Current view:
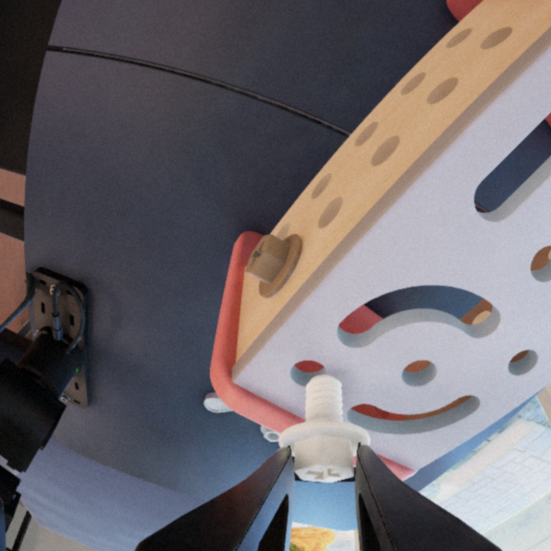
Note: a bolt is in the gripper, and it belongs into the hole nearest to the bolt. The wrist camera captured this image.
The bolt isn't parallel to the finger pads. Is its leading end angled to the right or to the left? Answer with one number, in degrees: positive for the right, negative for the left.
0
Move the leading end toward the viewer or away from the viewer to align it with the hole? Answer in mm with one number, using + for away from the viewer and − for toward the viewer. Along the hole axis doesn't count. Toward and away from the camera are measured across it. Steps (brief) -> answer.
Leading end at (324, 382), hole at (308, 374)
Gap along the axis ≈ 6.5 mm
Pushed straight in, it lands at (324, 371)
Its miss has a component of 3.7 px toward the viewer
Scale that way ≈ 1.73 px/mm
Offset = 3.7 / 1.73 = 2.1 mm
Answer: 2.1
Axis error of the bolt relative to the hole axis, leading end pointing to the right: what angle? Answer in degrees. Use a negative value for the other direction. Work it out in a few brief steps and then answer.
Leading end at (324, 382)
30 mm back along its center line: (325, 452)
If it were straight, that would be at (324, 444)
The difference has a component of 1.8 px to the right
At about 2.86 px/mm, that's 1.8 / 2.86 = 0.6 mm
Its back end leans asin(0.6 / 30) = 1° that way, so its leading end points to the left
Answer: -1
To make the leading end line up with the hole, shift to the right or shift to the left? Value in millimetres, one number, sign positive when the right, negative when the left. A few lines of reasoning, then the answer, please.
Leading end at (324, 382), hole at (308, 374)
Gap along the axis ≈ 6.5 mm
Pushed straight in, it lands at (324, 371)
Its miss has a component of 15.9 px to the right
Scale that way ≈ 2.41 px/mm
Offset = 15.9 / 2.41 = 6.6 mm
Answer: -6.6
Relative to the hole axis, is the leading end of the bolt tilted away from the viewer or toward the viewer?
Toward
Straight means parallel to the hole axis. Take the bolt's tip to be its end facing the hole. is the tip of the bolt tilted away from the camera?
no
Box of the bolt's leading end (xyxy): [308, 373, 340, 390]
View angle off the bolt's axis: 58°
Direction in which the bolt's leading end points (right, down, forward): [-0.01, -0.77, 0.64]
